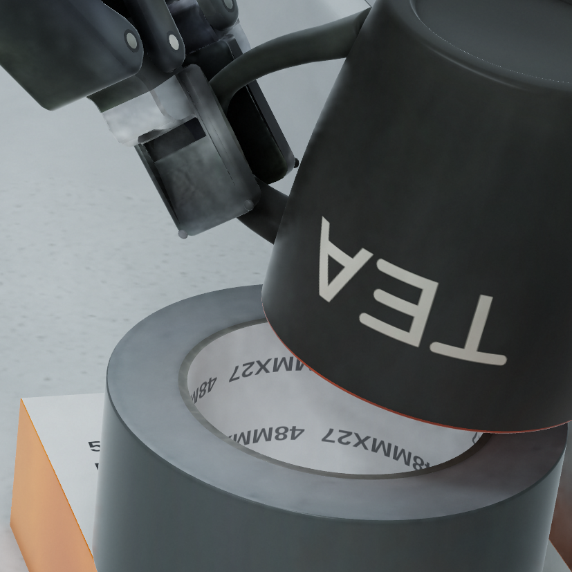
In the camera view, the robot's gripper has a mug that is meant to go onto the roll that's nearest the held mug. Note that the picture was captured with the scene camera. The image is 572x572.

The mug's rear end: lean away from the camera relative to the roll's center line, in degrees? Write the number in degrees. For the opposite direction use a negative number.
-1
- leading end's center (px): (432, 334)
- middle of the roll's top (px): (337, 392)
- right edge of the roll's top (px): (570, 428)
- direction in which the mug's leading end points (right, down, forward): [-0.22, 0.84, 0.49]
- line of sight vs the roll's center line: 61 degrees
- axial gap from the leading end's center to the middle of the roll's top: 18.9 mm
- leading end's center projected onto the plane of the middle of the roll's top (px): (422, 400)
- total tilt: 7 degrees
